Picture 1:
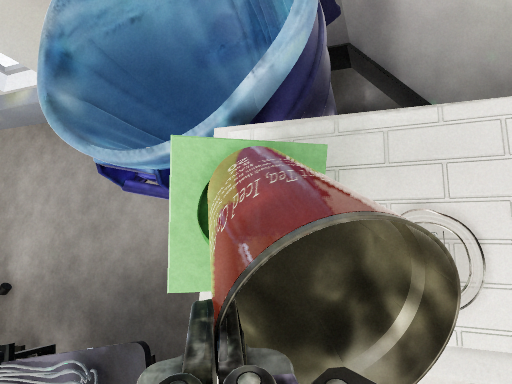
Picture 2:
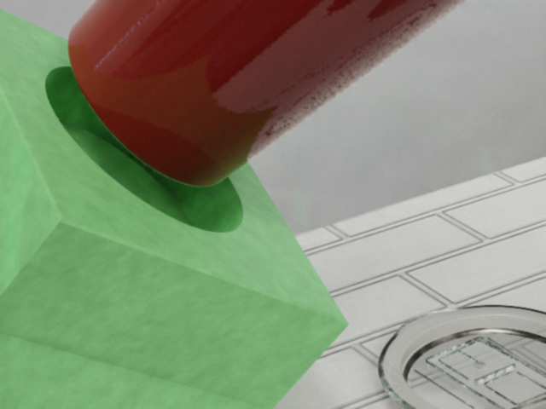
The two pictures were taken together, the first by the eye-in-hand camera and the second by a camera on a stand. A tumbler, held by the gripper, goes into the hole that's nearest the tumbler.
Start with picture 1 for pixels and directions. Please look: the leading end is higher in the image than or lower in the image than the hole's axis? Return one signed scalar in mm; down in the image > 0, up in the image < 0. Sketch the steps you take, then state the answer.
Leading end at (255, 192), hole at (249, 213)
Gap along the axis ≈ 7.3 mm
Pushed straight in, it lands at (253, 191)
Its miss has a component of 21.5 px up in the image
Scale that way ≈ 1.32 px/mm
Offset = 21.5 / 1.32 = 16.3 mm
=> -16.3

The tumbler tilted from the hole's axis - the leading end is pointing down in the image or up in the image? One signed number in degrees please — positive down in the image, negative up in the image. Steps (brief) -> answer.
Leading end at (255, 192)
50 mm back along its center line: (273, 221)
If it were straight, that would be at (273, 204)
The difference has a component of 16.9 px down in the image
At about 1.69 px/mm, that's 16.9 / 1.69 = 10.0 mm
Its rear end leans asin(10.0 / 50) = 12° that way, so its leading end points up in the image
=> -12
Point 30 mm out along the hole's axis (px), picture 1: (257, 222)
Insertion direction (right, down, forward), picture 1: [-0.21, -0.14, 0.97]
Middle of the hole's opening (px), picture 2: (146, 147)
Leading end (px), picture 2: (148, 102)
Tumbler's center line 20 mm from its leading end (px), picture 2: (190, 64)
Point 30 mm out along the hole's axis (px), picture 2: (204, 76)
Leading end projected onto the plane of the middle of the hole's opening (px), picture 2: (135, 119)

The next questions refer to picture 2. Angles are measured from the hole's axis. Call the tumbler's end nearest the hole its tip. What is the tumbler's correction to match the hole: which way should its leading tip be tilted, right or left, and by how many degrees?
Right, 8 degrees

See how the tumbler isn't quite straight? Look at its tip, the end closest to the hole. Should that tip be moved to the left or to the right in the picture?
Right

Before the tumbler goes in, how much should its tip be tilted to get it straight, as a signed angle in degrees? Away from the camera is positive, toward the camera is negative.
-8°
